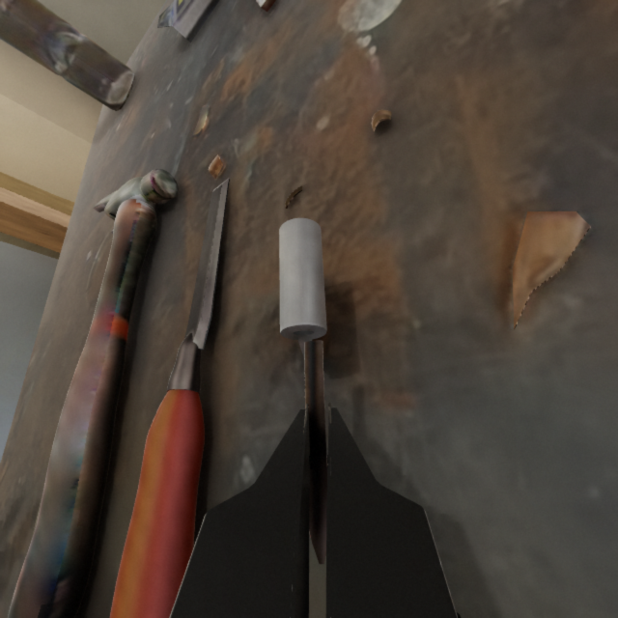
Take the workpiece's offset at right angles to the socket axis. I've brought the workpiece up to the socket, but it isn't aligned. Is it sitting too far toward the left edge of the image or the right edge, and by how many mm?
The right edge, 2.4 mm
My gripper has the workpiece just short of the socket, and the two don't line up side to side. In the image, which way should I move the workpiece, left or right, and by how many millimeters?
Left, 2.4 mm
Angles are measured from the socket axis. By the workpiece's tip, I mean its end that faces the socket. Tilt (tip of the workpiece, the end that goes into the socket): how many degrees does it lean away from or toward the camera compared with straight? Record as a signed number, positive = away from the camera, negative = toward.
-2°
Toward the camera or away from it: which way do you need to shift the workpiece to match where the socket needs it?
Away
